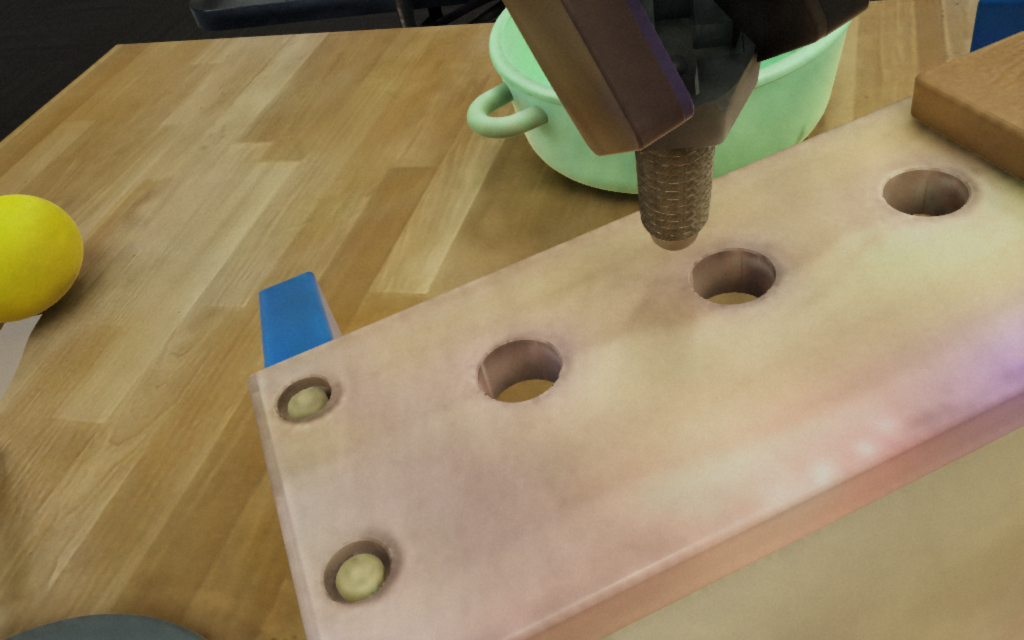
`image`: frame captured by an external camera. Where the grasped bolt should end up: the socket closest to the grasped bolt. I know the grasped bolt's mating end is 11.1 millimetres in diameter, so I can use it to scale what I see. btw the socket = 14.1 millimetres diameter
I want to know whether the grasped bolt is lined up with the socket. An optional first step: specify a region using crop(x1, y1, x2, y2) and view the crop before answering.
crop(500, 0, 930, 430)
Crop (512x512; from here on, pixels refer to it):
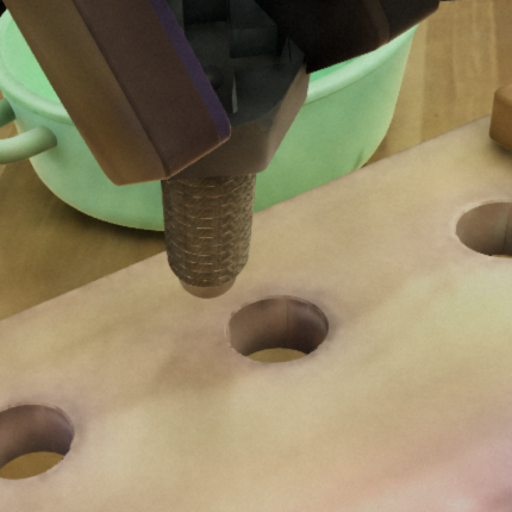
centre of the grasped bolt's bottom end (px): [207, 274]
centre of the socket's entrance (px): [275, 327]
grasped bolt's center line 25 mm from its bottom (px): [207, 186]
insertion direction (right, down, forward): [0.19, 0.71, 0.67]
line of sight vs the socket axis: 48 deg
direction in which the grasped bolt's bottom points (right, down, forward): [0.17, 0.34, 0.93]
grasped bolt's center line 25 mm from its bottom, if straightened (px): [194, 122]
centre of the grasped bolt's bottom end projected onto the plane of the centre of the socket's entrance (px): [210, 315]
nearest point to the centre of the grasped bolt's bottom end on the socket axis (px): [274, 286]
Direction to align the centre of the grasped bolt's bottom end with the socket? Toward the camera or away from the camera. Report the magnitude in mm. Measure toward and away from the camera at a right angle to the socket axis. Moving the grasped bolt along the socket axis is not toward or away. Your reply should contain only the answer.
4 mm toward
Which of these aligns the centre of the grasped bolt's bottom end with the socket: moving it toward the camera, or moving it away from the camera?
toward
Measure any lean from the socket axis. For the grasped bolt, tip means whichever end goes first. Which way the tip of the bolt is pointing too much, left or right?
It points too much to the left.
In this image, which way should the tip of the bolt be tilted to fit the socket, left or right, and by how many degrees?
Right, 3 degrees
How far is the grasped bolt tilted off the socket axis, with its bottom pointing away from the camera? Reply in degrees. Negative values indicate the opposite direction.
26
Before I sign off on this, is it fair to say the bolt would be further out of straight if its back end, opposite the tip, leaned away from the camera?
No
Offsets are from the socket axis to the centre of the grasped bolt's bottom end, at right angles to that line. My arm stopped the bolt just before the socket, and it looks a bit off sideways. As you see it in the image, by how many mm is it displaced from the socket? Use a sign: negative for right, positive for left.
+9 mm
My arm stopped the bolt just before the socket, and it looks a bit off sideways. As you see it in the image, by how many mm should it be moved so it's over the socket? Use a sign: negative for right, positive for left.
-9 mm
